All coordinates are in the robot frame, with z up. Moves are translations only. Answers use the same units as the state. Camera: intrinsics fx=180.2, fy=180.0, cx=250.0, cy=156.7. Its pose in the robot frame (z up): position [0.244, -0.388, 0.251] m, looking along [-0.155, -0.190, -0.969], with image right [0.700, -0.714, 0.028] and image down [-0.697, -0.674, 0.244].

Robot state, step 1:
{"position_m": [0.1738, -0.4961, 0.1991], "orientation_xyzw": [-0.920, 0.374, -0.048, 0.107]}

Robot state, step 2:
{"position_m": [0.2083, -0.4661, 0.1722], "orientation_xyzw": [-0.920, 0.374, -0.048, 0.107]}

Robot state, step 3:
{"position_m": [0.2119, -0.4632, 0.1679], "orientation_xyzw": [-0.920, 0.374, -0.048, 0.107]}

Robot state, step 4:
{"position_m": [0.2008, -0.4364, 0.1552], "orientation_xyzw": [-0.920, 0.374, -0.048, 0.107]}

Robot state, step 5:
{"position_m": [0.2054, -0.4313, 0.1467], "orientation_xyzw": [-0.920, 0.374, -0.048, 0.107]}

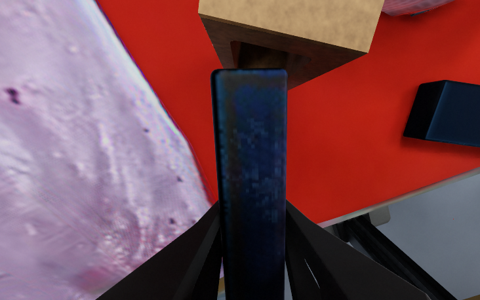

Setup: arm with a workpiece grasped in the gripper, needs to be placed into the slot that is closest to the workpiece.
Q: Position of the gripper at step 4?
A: [0.2008, -0.4364, 0.1552]
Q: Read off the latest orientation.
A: [-0.920, 0.374, -0.048, 0.107]
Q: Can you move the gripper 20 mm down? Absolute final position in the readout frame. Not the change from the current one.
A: [0.2054, -0.4313, 0.1267]
